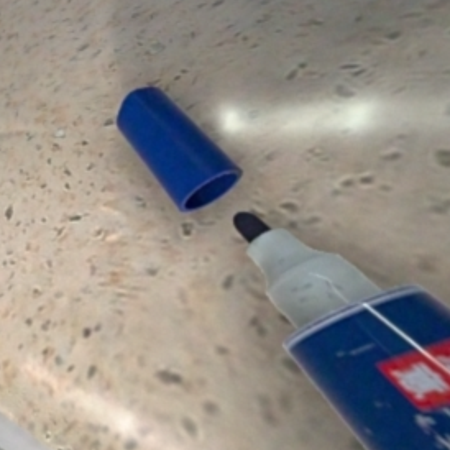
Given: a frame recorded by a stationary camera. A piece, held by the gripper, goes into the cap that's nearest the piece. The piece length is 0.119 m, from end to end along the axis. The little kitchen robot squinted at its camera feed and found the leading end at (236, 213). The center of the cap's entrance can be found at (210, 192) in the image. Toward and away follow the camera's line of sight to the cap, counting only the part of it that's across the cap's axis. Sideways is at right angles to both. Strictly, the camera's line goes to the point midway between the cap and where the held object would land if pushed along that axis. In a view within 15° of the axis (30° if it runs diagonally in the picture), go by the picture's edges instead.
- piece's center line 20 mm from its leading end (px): (323, 297)
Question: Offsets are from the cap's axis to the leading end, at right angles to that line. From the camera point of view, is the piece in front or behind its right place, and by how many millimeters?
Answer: In front, 5.0 mm
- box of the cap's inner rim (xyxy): [185, 173, 236, 209]
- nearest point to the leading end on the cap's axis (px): (235, 221)
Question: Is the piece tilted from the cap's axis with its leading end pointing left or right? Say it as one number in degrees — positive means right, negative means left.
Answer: -4
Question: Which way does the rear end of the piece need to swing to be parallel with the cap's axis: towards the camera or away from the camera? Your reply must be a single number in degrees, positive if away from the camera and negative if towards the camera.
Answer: 13
